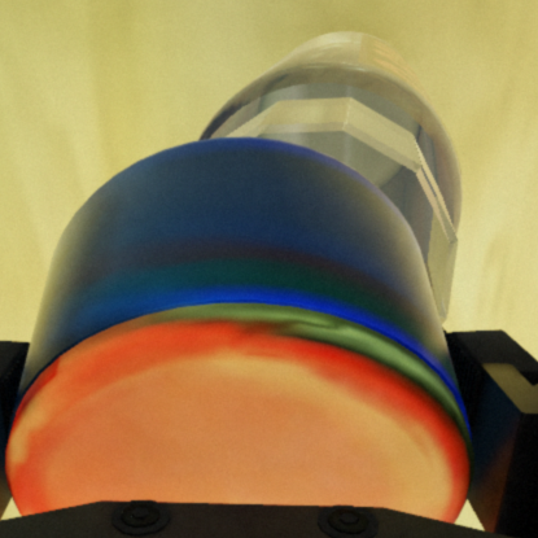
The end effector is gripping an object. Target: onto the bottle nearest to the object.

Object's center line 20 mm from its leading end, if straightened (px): (209, 365)
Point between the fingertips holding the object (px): (233, 380)
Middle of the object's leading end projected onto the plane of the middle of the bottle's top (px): (247, 277)

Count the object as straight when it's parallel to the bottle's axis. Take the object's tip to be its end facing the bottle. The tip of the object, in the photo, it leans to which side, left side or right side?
left

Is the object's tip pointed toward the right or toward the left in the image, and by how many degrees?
Toward the left, 14°
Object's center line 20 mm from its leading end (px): (232, 395)

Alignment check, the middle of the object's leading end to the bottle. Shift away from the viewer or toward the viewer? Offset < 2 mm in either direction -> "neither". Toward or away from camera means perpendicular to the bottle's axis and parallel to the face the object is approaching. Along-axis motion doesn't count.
Toward

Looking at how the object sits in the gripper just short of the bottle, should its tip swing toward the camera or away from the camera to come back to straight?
Its tip should swing 13° away from the camera.

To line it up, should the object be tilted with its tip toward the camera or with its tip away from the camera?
Tilt it 13° with its tip away from the camera.
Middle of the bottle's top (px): (299, 279)
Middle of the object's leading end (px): (232, 312)
